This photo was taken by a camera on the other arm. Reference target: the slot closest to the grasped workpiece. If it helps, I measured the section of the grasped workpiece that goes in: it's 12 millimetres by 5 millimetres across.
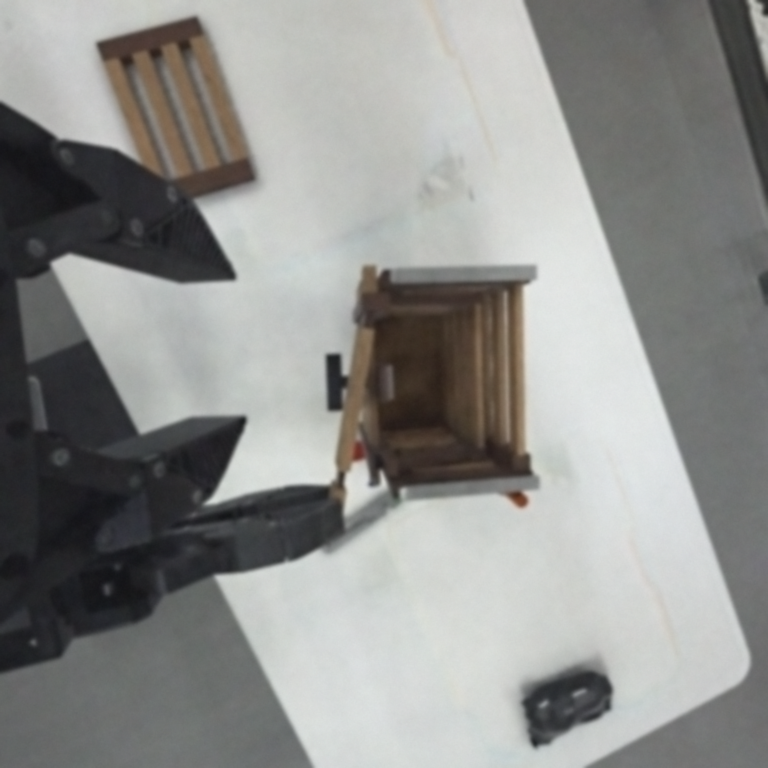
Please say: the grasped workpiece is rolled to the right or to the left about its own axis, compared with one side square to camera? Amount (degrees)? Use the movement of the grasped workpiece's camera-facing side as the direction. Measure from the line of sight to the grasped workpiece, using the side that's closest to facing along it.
Unclear from this view: somewhere between 6° right and 34° right. A closer look or another angle would help.
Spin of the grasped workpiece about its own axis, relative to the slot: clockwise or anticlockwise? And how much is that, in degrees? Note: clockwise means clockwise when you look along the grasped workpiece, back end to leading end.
Can't tell exactly from this view: probably between 25° clockwise and 2° anticlockwise. I'd look again from closer, or from another side.
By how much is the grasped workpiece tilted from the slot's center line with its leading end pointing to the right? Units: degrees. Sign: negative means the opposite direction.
12
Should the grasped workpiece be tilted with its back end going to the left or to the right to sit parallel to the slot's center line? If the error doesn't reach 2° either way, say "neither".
Right
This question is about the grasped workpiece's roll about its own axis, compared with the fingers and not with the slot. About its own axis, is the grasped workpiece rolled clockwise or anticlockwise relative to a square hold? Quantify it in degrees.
Hard to tell from this view: probably between 20° clockwise and 8° anticlockwise. I'd look again from closer, or from another side.
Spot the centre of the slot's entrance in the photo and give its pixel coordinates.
(370,311)
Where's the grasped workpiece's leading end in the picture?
(367,314)
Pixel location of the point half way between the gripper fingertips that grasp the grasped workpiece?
(340,507)
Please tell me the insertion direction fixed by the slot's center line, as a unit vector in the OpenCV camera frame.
[-0.05, -0.99, -0.09]
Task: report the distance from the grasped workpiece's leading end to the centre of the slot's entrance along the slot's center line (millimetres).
2 mm
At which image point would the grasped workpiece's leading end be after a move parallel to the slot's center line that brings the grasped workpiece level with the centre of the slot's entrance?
(367,311)
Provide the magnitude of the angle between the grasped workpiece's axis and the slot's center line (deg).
12°
